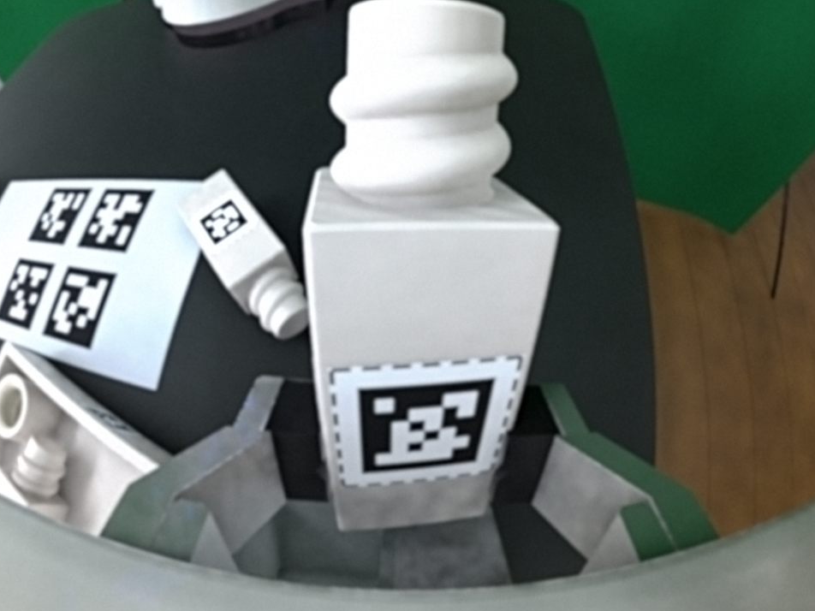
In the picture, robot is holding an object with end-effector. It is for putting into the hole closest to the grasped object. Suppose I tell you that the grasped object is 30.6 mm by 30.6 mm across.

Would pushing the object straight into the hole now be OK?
Not yet. Swing the object's back end 3° to the right and 20° further from the camera, pivoting on its leading end. Twist it 10° clockwise, as seen from its back end. Shift the object 21 mm to the left. Then guide it straight in.
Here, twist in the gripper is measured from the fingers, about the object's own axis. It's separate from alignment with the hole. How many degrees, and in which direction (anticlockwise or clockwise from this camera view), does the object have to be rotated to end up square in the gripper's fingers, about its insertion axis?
8°, clockwise
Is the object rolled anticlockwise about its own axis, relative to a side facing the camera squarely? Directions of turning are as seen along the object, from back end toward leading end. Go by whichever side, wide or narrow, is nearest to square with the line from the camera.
Yes
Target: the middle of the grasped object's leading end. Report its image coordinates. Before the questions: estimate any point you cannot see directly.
[403, 469]
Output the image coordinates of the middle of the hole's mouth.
[314, 536]
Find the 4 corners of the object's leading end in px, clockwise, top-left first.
[334, 426], [452, 417], [485, 515], [339, 532]
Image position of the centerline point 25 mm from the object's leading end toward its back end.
[407, 389]
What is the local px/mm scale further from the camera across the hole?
2.6
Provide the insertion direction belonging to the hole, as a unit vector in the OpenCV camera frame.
[-0.06, 0.99, 0.13]
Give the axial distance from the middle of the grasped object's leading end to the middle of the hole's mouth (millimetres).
21
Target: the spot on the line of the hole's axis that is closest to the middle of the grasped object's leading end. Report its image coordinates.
[310, 468]
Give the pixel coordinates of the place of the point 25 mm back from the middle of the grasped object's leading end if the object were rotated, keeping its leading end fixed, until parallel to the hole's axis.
[409, 366]
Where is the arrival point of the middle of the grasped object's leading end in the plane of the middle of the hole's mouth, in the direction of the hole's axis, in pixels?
[399, 537]
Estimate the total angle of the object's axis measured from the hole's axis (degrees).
20
